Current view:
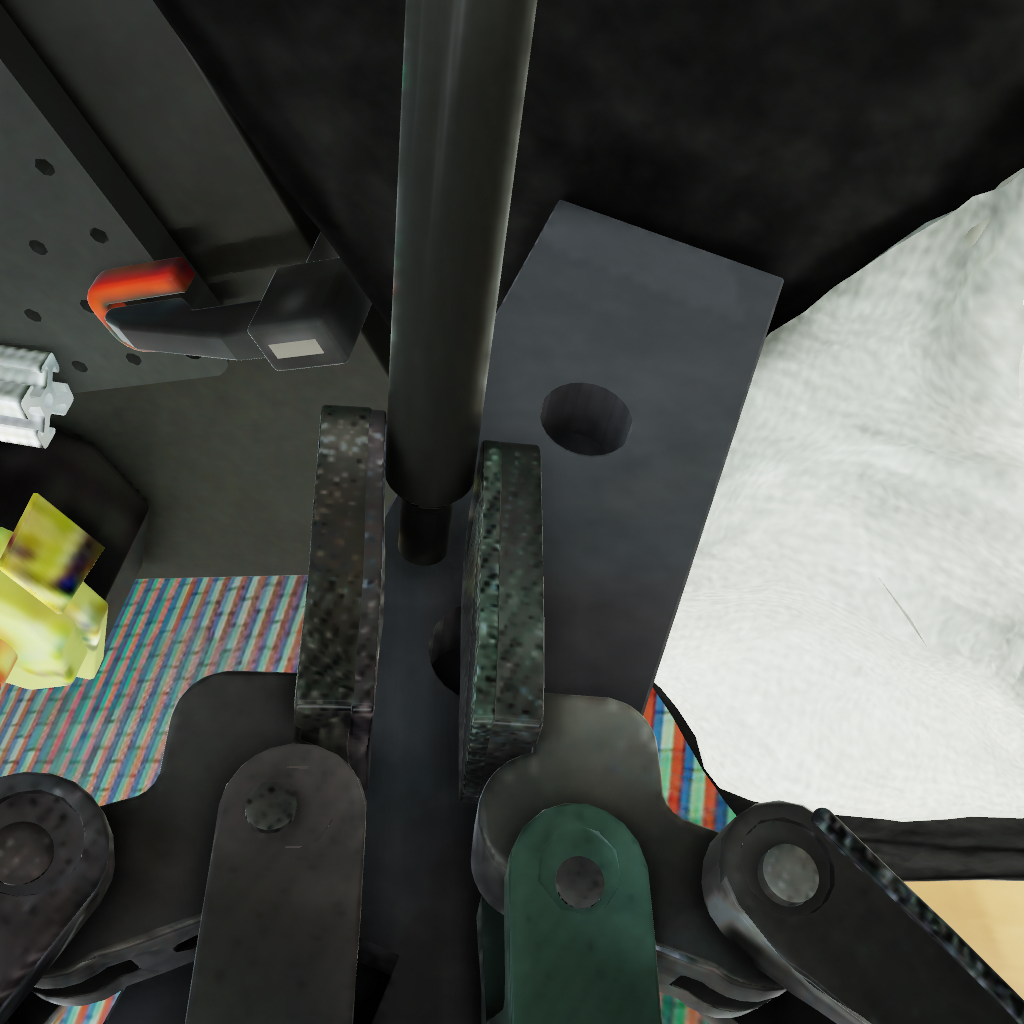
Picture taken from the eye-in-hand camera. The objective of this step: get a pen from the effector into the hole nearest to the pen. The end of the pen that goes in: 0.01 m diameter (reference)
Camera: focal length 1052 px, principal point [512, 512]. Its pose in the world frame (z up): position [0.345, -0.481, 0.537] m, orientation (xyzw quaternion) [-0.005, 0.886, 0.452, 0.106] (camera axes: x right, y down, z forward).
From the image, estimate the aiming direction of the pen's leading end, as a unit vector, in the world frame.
[0.18, 0.97, 0.15]
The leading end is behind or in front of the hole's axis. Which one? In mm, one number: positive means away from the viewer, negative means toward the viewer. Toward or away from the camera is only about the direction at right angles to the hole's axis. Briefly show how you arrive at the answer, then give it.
Leading end at [423, 546], hole at [484, 650]
Gap along the axis ≈ 14.1 mm
Pushed straight in, it lands at [416, 603]
Its miss has a component of 35.8 px away from the viewer
Scale that way ≈ 6.76 px/mm
Offset = 35.8 / 6.76 = 5.3 mm
=> 5.3
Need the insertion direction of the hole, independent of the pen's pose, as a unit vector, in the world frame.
[0.22, 0.98, 0.00]
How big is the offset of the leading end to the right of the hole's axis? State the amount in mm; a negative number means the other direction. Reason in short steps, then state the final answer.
Leading end at [423, 546], hole at [484, 650]
Gap along the axis ≈ 14.1 mm
Pushed straight in, it lands at [416, 603]
Its miss has a component of 74.2 px to the left
Scale that way ≈ 7.61 px/mm
Offset = 74.2 / 7.61 = 9.8 mm
=> -9.8
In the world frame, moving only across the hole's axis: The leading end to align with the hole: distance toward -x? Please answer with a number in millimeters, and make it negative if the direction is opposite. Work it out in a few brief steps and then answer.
Move to the right ≈ 9.8 mm, along [-0.97, 0.22, -0.08]
Move away from the viewer ≈ -5.3 mm, along [0.07, -0.02, -1.00]
x: 9.8 × -0.97 + -5.3 × 0.07 = -9.9 mm
=> 9.9
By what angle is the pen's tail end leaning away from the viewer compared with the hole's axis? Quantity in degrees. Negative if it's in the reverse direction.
9
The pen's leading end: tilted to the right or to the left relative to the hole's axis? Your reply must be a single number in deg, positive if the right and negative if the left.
1
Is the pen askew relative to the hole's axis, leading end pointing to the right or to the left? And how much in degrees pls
1 degree right
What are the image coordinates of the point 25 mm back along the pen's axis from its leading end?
[437, 390]
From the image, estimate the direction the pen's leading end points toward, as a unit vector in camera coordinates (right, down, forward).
[-0.12, 0.68, 0.72]
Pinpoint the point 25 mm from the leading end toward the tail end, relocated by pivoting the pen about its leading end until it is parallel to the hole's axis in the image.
[437, 418]
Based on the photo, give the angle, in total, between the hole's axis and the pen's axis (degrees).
9
